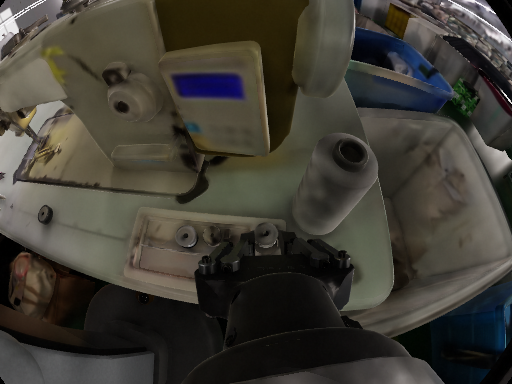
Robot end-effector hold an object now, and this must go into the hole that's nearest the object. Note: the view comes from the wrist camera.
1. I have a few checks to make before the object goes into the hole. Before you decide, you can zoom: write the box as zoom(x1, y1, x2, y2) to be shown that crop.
zoom(220, 180, 320, 280)
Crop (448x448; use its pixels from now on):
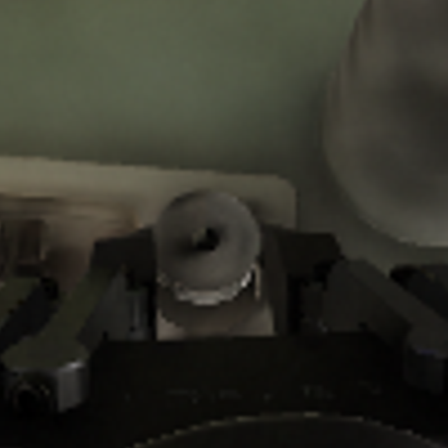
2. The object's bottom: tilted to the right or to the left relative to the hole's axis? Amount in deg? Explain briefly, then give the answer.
Bottom at [203, 253]
10 mm back along its center line: [205, 241]
If it were straight, that would be at [206, 242]
The difference has a component of 1.0 px to the left
At about 4.23 px/mm, that's 1.0 / 4.23 = 0.2 mm
Its back end leans asin(0.2 / 10) = 1° that way, so its bottom points to the right
So: Right, 1°
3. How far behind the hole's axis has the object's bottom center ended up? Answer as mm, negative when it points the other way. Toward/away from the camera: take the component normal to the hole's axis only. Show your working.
Bottom at [203, 253], hole at [203, 279]
Gap along the axis ≈ 1.0 mm
Pushed straight in, it lands at [203, 254]
Its miss has a component of 23.8 px away from the viewer
Scale that way ≈ 3.9 px/mm
Offset = 23.8 / 3.9 = 6.1 mm
So: 6.1
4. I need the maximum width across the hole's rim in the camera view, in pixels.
113 px
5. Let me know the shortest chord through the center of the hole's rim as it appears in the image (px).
108 px
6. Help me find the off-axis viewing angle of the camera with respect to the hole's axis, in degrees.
15°
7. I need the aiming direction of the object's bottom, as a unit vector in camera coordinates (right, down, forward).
[0.01, 0.49, 0.87]
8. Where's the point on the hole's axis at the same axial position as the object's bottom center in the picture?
[203, 278]
